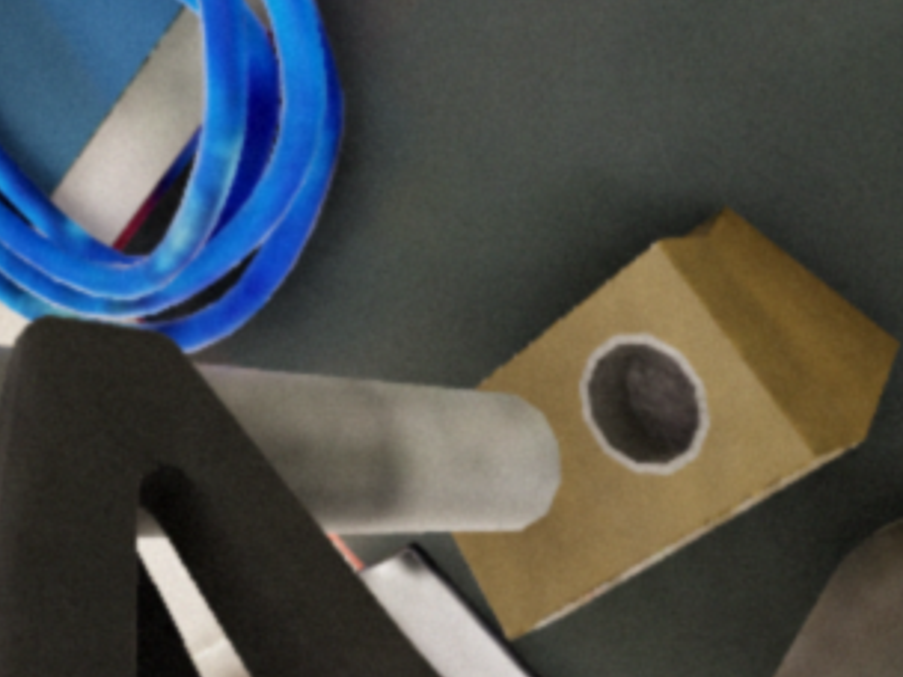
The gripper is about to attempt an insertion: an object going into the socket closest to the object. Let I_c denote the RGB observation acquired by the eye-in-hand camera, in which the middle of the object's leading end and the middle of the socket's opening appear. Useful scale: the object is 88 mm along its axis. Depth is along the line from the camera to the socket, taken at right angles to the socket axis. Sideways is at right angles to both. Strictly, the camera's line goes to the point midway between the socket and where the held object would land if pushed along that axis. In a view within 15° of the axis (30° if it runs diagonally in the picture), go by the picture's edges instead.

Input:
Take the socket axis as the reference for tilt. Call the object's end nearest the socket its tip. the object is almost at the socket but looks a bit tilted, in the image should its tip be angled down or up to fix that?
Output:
its tip should be angled up.
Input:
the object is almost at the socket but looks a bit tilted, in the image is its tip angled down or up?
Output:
its tip is angled down.
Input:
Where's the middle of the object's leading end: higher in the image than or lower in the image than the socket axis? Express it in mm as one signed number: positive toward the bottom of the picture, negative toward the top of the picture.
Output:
3
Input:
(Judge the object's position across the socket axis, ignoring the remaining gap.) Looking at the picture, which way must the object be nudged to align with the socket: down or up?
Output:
Up
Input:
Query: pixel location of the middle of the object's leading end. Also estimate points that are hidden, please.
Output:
(514, 460)
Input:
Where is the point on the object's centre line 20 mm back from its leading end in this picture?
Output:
(402, 456)
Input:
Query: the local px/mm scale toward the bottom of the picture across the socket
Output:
7.8
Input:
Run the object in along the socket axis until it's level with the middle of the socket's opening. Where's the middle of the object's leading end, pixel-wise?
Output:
(643, 425)
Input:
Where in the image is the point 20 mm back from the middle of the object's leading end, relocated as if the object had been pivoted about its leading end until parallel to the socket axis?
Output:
(404, 490)
